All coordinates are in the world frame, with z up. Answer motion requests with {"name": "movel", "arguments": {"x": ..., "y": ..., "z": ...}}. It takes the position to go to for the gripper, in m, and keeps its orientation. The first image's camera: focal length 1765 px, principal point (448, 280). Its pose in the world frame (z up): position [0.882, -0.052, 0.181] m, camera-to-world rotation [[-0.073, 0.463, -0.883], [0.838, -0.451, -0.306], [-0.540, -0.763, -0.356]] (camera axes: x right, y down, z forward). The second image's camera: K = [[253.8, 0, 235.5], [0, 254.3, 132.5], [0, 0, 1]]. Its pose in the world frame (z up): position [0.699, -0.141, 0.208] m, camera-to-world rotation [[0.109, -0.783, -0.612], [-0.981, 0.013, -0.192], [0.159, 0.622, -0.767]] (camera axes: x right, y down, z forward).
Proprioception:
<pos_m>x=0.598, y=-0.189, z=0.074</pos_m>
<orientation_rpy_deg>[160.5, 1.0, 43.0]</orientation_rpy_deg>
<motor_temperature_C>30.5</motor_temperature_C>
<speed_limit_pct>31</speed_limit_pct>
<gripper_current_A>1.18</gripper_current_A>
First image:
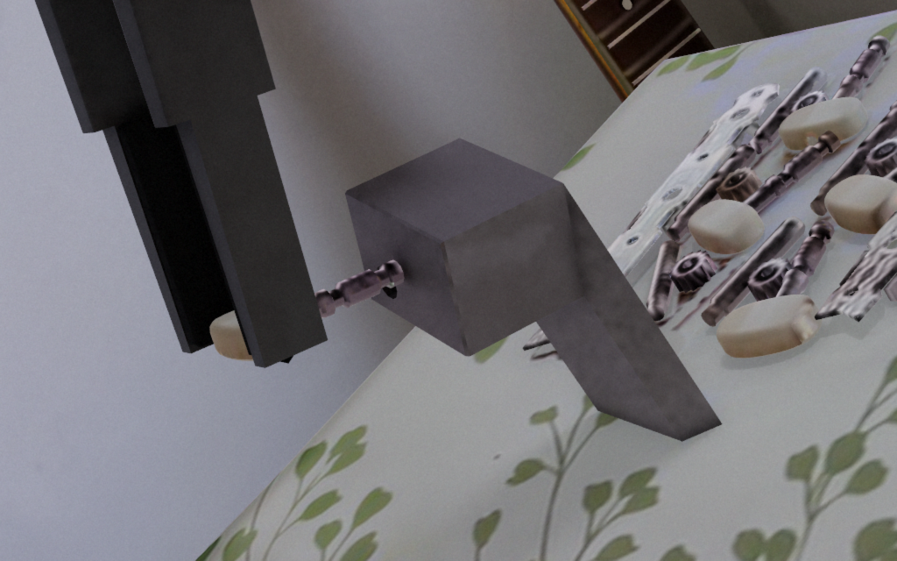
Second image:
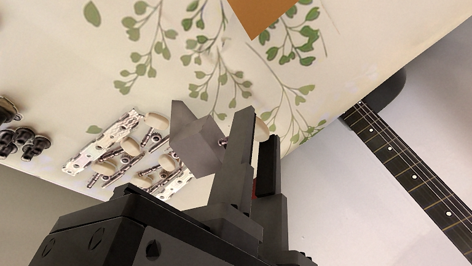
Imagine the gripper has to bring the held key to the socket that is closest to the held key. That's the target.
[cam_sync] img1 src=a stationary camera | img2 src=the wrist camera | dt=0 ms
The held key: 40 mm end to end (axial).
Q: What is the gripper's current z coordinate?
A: 0.074
